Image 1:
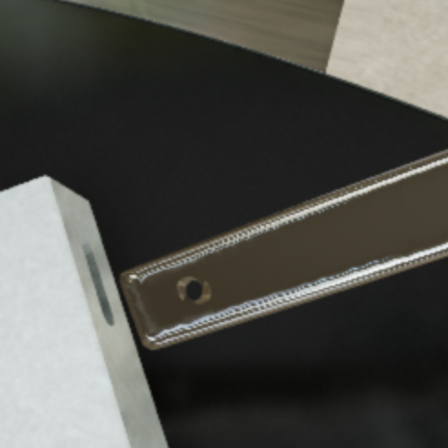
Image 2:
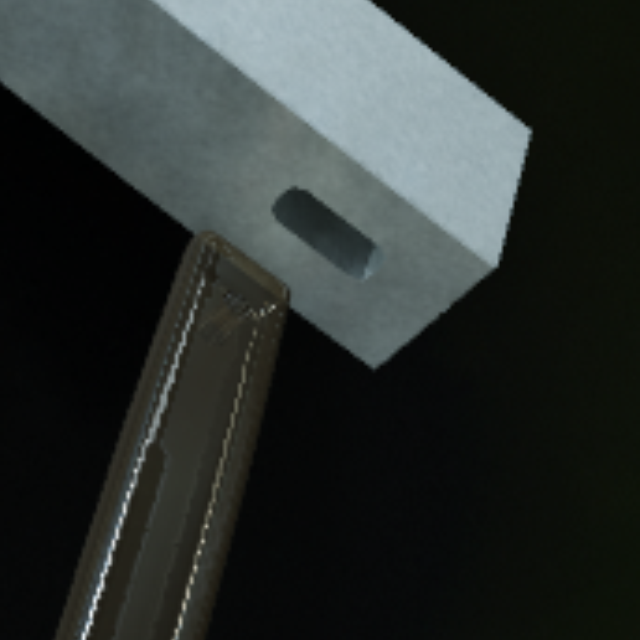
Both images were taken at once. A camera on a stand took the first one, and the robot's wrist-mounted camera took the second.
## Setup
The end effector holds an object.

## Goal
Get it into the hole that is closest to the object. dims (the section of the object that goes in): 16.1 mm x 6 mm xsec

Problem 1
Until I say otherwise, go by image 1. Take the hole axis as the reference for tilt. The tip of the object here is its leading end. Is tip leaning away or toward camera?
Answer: away
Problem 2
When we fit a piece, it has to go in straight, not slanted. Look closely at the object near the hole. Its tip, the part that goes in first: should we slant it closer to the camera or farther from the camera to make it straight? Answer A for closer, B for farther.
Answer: A
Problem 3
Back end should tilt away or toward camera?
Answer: away
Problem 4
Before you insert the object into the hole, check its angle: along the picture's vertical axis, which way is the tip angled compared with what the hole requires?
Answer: Down
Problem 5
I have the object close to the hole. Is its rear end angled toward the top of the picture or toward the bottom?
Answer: Top
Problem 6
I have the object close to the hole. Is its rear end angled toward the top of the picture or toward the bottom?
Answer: Top
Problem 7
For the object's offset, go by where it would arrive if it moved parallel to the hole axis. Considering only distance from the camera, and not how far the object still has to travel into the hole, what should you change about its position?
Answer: Move it closer to the camera
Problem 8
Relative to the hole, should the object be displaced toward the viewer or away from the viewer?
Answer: Toward the viewer
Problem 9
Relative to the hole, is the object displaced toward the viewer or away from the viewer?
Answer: Away from the viewer
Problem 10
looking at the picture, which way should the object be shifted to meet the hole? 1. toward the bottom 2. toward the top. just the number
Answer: 2
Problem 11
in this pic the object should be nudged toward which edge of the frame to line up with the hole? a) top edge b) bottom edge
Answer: a
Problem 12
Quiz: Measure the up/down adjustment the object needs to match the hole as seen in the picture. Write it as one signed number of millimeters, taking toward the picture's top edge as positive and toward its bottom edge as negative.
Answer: +7.4 mm
